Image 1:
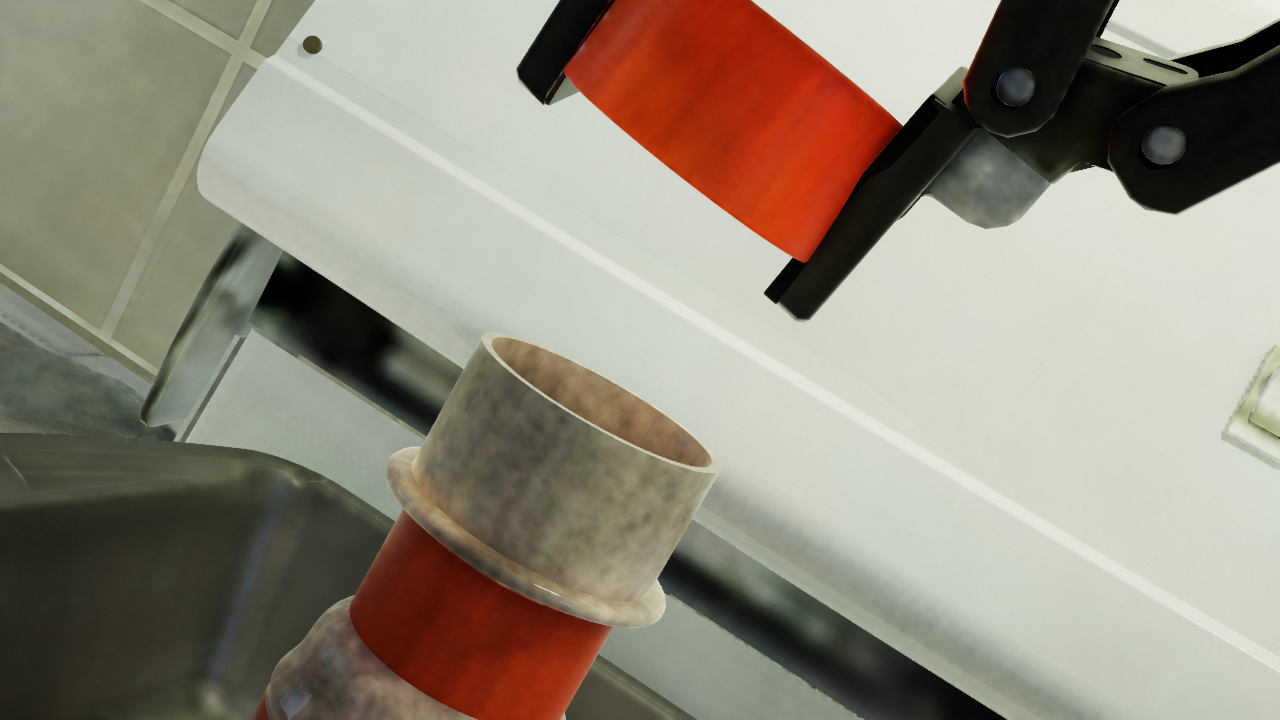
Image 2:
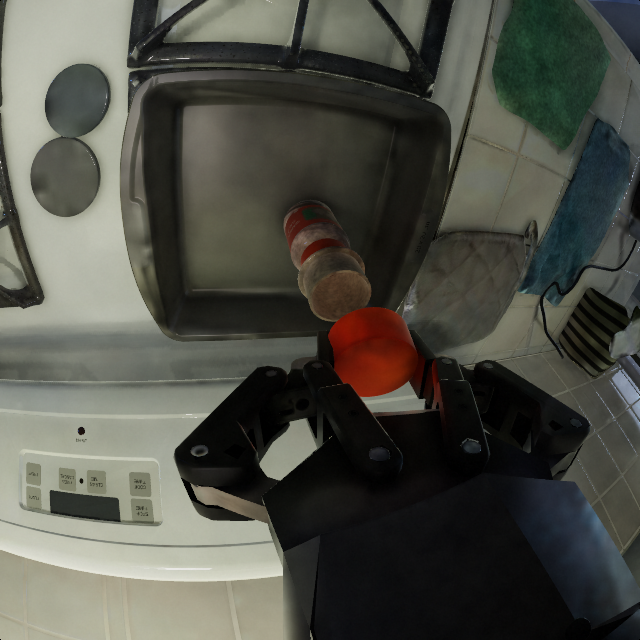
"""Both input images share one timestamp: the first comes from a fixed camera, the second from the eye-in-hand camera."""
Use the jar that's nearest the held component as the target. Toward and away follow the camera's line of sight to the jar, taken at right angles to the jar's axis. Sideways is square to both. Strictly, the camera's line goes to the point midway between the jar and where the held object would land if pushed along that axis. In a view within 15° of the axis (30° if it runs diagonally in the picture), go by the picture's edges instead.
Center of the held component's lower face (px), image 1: [687, 167]
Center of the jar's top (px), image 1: [603, 399]
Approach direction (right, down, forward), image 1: [-0.48, 0.86, 0.16]
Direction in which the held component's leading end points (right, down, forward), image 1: [-0.61, 0.77, 0.19]
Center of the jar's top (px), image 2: [341, 297]
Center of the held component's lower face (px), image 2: [368, 339]
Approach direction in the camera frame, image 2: [-0.21, -0.65, 0.73]
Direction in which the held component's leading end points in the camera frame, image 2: [-0.05, -0.65, 0.76]
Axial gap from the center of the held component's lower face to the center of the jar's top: 0.0339 m
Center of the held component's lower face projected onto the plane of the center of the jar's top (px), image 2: [349, 300]
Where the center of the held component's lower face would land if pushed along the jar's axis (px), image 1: [572, 377]

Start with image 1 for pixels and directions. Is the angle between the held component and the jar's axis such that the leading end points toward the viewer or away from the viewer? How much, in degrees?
Away, 2°

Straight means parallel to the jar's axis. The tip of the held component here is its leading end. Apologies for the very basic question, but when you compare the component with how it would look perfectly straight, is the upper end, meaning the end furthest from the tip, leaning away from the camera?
No

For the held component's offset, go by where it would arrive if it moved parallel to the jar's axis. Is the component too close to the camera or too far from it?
Too far

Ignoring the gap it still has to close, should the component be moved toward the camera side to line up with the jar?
Yes
